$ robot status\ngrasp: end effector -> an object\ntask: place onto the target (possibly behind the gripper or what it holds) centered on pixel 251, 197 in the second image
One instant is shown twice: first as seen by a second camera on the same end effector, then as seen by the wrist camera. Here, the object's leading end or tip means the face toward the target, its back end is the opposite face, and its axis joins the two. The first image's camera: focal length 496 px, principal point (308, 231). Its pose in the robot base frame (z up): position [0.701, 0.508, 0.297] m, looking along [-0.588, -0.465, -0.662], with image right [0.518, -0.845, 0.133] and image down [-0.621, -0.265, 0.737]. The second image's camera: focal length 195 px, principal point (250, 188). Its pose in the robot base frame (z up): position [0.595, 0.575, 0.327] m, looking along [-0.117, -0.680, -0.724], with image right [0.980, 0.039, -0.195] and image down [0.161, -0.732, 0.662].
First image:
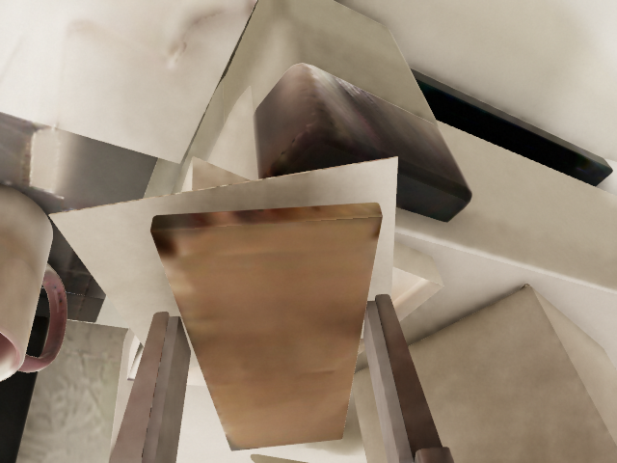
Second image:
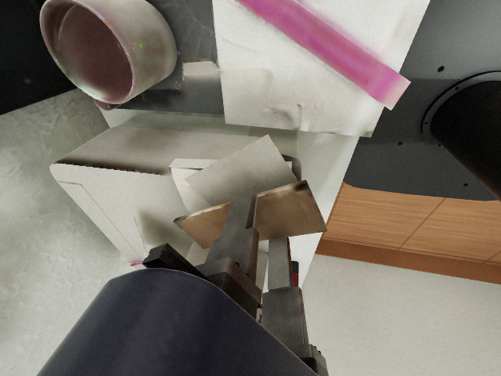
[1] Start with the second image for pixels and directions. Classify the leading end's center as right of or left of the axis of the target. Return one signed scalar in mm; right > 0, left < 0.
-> -1

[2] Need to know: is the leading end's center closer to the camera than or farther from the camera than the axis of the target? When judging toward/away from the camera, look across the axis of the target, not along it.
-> farther

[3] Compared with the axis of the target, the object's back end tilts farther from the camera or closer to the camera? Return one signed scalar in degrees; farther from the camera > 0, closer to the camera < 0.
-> -3

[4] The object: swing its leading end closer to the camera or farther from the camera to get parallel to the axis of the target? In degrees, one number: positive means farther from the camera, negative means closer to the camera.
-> -3

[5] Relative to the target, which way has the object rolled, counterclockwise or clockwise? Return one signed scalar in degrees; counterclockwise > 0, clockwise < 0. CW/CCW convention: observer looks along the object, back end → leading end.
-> -5

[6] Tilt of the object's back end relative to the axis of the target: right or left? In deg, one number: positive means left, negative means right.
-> 1
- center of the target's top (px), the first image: (255, 287)
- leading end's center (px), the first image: (281, 355)
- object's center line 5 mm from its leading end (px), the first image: (282, 368)
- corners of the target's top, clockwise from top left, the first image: (47, 215), (399, 156), (390, 333), (161, 372)
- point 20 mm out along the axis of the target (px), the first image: (259, 336)
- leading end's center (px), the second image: (243, 221)
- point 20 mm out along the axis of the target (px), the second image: (247, 212)
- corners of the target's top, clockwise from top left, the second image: (183, 179), (267, 133), (320, 215), (241, 235)
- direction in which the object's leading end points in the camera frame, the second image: [0.20, -0.61, 0.76]
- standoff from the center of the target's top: 24 mm
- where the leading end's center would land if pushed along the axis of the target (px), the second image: (248, 203)
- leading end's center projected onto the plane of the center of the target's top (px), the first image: (275, 296)
